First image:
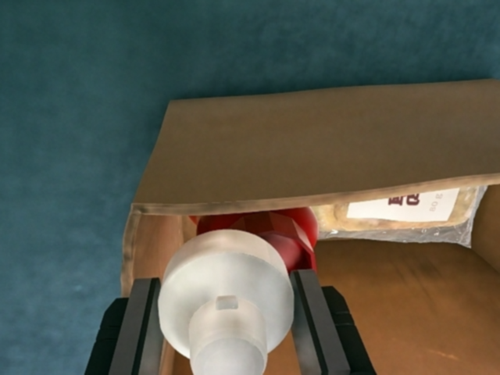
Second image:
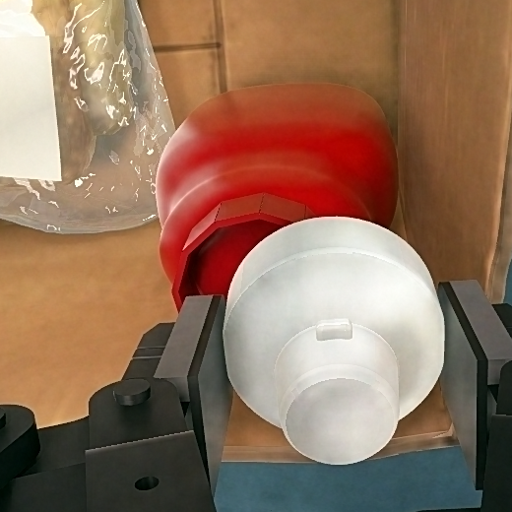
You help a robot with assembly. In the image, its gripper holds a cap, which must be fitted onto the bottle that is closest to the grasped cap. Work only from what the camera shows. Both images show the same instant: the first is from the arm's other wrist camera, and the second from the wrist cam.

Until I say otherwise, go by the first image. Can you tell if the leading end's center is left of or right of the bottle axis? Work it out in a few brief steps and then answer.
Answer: Leading end at (226, 284), bottle at (267, 273)
Gap along the axis ≈ 6.2 mm
Pushed straight on, it lands at (225, 273)
Its miss has a component of 41.9 px left
Scale that way ≈ 2.86 px/mm
Offset = 41.9 / 2.86 = 14.7 mm
=> Left
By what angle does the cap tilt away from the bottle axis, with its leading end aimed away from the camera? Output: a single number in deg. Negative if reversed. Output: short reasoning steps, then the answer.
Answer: Leading end at (226, 284)
30 mm back along its center line: (228, 350)
If it were straight, that would be at (231, 358)
The difference has a component of 8.2 px closer to the camera
At about 2.74 px/mm, that's 8.2 / 2.74 = 3.0 mm
Its back end leans asin(3.0 / 30) = 6° that way, so its leading end points farther from the camera
=> 6
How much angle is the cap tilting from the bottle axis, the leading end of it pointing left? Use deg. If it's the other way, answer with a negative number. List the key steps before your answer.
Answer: Leading end at (226, 284)
30 mm back along its center line: (228, 350)
If it were straight, that would be at (231, 358)
The difference has a component of 1.5 px left
At about 3.81 px/mm, that's 1.5 / 3.81 = 0.4 mm
Its back end leans asin(0.4 / 30) = 1° that way, so its leading end points right
=> -1
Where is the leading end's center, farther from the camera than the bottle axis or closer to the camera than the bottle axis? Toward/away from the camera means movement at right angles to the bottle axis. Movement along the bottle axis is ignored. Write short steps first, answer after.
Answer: The first image: leading end at (226, 284), bottle at (267, 273)
The second image: leading end at (331, 310), bottle at (258, 294)
Let g be the gap along the axis, d the offset away from the first image's camera, and s the offset to the right in the first image
s ≈ -14.7 mm
In the first image it looks 0.4 mm out along the axis: 0.62 g + 0.78 d + 0.06 s = 0.4
In the second image it looks 0.5 mm out along the axis: 0.41 g - 0.85 d + 0.32 s = 0.5
Solving: g = 6.1 mm, d = -3.2 mm
=> Closer
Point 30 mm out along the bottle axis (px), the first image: (283, 339)
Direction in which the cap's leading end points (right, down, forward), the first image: [-0.08, -0.34, 0.94]
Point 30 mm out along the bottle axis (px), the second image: (245, 365)
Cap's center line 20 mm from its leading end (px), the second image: (335, 368)
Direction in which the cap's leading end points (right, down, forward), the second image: [-0.01, -0.48, 0.88]
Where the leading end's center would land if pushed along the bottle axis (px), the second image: (331, 298)
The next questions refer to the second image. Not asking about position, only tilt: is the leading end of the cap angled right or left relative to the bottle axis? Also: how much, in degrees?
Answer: 2 degrees left
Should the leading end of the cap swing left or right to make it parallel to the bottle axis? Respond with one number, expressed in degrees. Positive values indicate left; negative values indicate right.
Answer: -2
